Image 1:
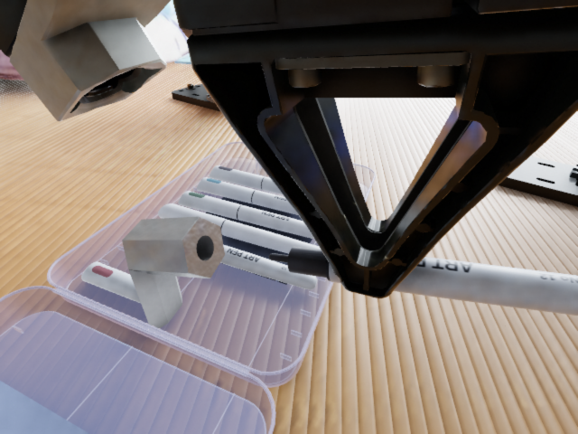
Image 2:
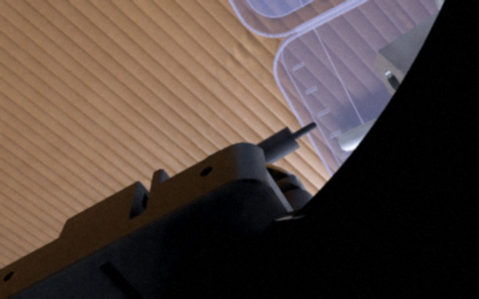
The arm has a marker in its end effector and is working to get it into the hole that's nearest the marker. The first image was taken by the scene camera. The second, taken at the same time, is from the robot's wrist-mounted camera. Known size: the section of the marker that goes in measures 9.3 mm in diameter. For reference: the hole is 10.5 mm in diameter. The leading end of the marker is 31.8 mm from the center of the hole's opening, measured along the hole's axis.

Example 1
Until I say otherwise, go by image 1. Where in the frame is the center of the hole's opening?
(205, 248)
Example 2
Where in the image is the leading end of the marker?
(269, 256)
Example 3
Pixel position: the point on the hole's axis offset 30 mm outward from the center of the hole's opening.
(266, 248)
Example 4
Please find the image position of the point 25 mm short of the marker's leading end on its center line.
(335, 264)
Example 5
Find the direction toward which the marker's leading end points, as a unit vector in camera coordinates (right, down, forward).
[-0.91, -0.05, 0.41]
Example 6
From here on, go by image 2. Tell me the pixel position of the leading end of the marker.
(316, 123)
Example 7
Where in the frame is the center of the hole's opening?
(394, 82)
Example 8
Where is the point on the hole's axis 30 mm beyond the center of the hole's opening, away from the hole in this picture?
(325, 127)
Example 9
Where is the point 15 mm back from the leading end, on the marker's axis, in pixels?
(281, 144)
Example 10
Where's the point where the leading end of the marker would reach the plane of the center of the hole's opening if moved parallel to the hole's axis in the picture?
(389, 75)
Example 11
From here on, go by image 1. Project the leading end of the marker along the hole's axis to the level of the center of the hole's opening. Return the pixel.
(203, 254)
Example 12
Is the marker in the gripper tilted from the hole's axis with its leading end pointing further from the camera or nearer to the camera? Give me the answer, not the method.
nearer
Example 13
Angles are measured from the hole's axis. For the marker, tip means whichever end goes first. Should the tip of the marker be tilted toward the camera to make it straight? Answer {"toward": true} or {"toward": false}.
{"toward": false}
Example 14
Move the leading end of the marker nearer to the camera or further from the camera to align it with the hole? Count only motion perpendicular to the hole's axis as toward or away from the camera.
further
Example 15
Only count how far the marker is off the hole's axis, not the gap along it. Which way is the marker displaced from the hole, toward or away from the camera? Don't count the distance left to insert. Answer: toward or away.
toward
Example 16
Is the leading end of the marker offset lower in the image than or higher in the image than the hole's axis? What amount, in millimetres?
2.8 mm lower
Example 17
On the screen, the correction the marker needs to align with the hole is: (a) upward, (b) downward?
(a) upward
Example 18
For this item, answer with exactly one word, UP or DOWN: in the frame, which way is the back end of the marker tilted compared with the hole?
DOWN
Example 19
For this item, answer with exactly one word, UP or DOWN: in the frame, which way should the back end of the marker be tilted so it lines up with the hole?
UP
